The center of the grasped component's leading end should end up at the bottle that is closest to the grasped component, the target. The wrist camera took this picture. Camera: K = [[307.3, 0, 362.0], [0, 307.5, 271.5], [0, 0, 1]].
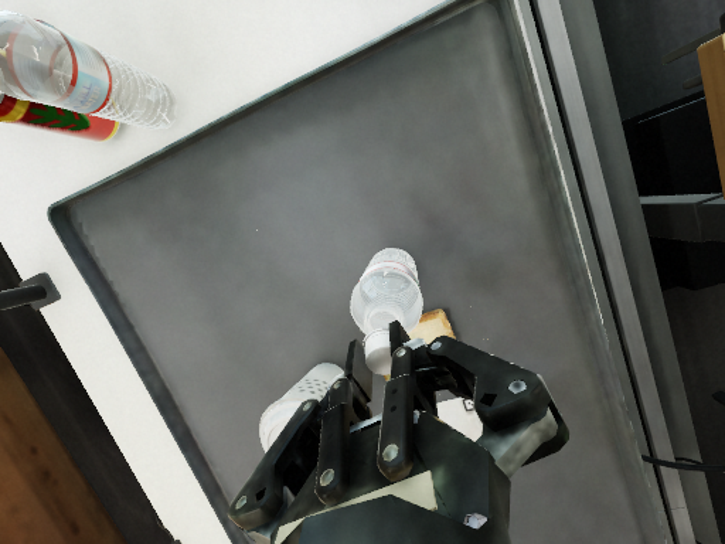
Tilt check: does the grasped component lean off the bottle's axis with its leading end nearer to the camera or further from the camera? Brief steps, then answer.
Leading end at (383, 343)
10 mm back along its center line: (384, 354)
If it were straight, that would be at (382, 350)
The difference has a component of 4.0 px further from the camera
At about 1.43 px/mm, that's 4.0 / 1.43 = 2.8 mm
Its tail end leans asin(2.8 / 10) = 16° that way, so its leading end points nearer to the camera
=> Nearer
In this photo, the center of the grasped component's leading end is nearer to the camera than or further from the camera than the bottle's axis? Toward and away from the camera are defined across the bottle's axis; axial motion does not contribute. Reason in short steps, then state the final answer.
Leading end at (383, 343), bottle at (383, 326)
Gap along the axis ≈ 5.6 mm
Pushed straight on, it lands at (383, 339)
Its miss has a component of 12.9 px further from the camera
Scale that way ≈ 1.36 px/mm
Offset = 12.9 / 1.36 = 9.5 mm
=> Further
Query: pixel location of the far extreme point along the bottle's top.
(381, 341)
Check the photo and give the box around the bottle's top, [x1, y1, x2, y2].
[367, 311, 399, 341]
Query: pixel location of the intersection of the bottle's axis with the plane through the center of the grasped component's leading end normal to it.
(382, 329)
